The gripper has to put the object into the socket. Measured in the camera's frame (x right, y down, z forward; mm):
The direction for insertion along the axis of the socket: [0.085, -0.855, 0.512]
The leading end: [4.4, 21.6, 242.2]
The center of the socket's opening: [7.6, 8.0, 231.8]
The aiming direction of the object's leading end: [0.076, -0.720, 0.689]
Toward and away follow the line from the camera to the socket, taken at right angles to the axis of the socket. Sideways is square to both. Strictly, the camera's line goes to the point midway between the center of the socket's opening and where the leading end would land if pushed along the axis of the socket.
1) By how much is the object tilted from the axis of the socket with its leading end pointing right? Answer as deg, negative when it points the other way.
-0.2
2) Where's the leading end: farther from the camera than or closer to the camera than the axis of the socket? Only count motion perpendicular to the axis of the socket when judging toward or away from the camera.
Farther
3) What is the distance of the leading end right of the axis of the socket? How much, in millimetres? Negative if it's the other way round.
-2.5
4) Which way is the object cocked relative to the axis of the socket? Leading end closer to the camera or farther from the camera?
Farther
